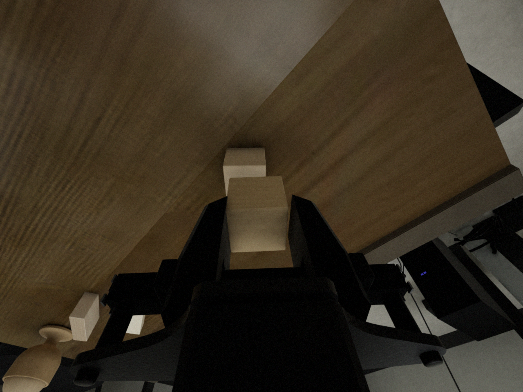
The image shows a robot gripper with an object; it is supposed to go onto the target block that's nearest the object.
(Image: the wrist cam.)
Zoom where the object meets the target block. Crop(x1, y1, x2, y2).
crop(160, 110, 310, 260)
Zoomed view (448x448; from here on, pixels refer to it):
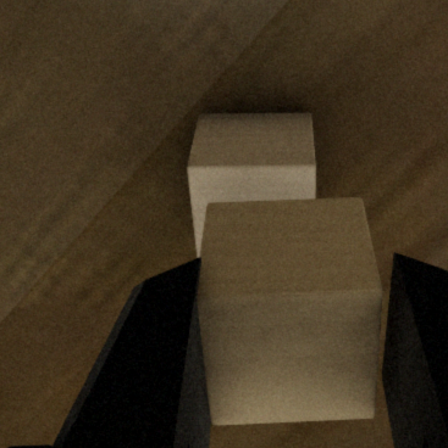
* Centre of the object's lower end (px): (287, 261)
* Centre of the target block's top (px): (254, 220)
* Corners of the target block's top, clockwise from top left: (185, 166), (316, 165), (315, 268), (197, 270)
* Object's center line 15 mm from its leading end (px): (289, 311)
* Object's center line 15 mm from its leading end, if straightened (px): (287, 312)
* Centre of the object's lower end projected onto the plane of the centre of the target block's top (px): (286, 191)
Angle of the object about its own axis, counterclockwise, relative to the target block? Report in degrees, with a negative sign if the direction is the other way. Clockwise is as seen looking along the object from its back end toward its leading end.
1
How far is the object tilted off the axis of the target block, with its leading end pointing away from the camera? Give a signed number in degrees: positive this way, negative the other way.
1
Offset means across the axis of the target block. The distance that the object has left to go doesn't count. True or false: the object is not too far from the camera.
True
